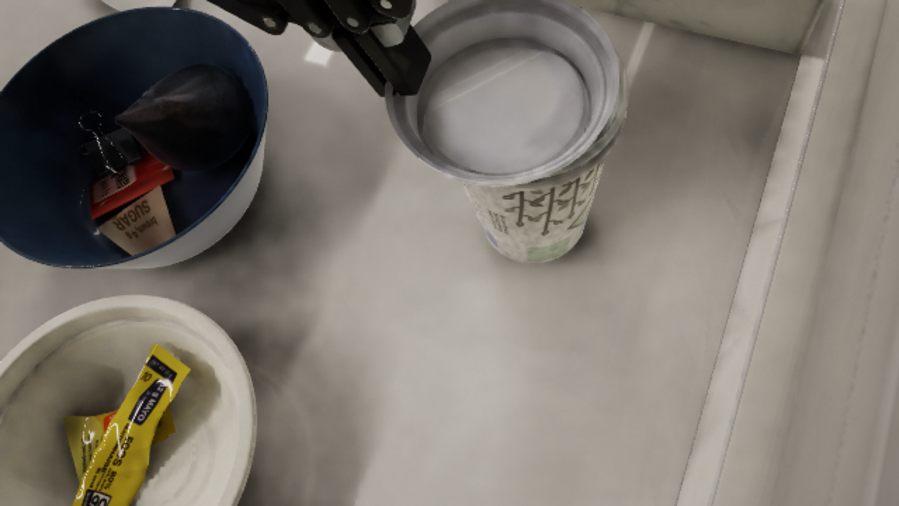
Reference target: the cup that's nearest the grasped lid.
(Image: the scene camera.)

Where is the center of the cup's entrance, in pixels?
x=524, y=88
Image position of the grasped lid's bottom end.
x=503, y=108
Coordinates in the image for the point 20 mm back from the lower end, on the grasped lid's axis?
x=499, y=79
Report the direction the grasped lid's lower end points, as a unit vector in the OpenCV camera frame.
[0.13, 0.40, 0.91]
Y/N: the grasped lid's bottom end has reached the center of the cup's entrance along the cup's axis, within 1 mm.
No
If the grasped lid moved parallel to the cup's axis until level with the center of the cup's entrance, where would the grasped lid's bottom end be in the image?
x=505, y=124
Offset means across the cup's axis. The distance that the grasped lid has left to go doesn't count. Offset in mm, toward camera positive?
17.6 mm
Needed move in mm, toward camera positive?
-17.6 mm
